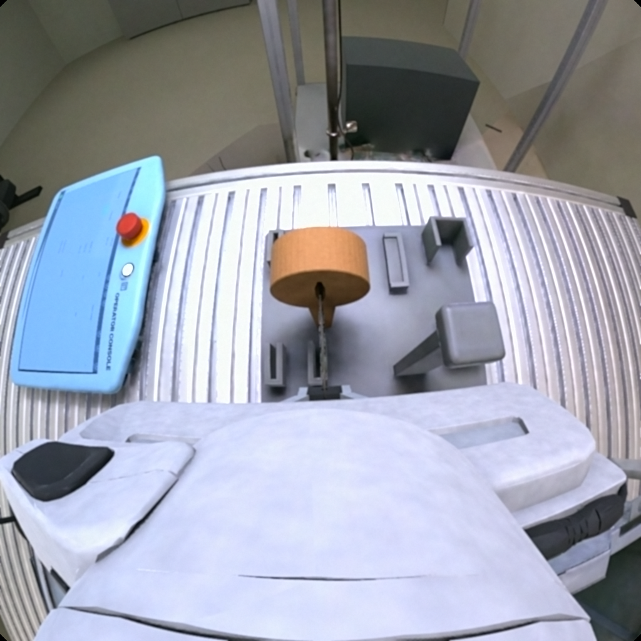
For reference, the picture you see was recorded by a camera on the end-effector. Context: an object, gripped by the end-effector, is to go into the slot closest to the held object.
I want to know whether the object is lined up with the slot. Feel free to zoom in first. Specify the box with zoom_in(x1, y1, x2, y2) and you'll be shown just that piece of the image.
zoom_in(210, 240, 390, 420)
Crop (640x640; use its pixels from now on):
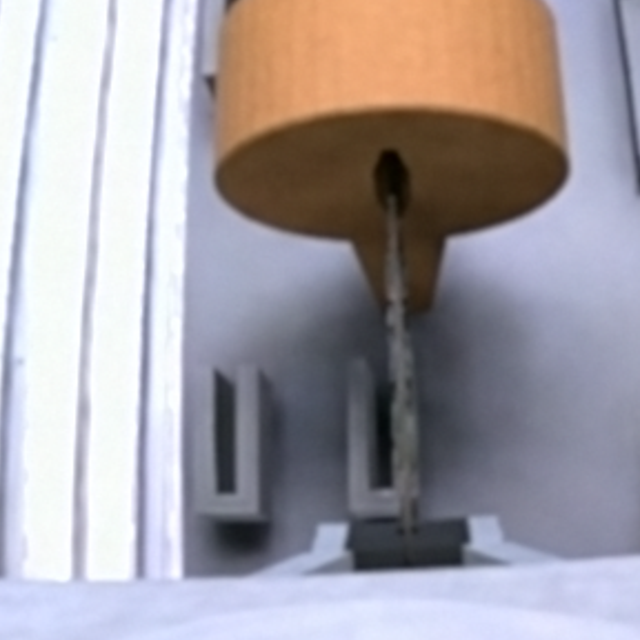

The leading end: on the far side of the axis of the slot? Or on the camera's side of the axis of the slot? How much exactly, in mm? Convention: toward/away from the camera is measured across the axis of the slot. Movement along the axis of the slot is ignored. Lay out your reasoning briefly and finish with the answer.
Leading end at (394,223), slot at (392,186)
Gap along the axis ≈ 1.7 mm
Pushed straight in, it lands at (394,215)
Its miss has a component of 29.2 px away from the camera
Scale that way ≈ 1.96 px/mm
Offset = 29.2 / 1.96 = 14.9 mm
So: 14.9 mm to the far side

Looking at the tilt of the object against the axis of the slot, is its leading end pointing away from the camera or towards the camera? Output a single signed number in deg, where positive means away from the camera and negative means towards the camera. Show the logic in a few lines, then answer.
If it were straight, the object would be seen about 70° from end-on
It's seen about 70° from end-on
Its back end leans 70 - 70 = 0°
So: 0

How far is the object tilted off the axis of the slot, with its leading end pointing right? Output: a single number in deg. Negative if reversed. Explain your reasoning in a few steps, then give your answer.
Leading end at (394,223)
50 mm back along its center line: (409,486)
If it were straight, that would be at (403,486)
The difference has a component of 5.8 px right
At about 5.58 px/mm, that's 5.8 / 5.58 = 1.0 mm
Its back end leans asin(1.0 / 50) = 1° that way, so its leading end points left
So: -1

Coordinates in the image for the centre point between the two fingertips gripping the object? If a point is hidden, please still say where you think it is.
(411,559)

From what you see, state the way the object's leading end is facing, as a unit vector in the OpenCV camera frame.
[-0.05, -0.96, 0.29]
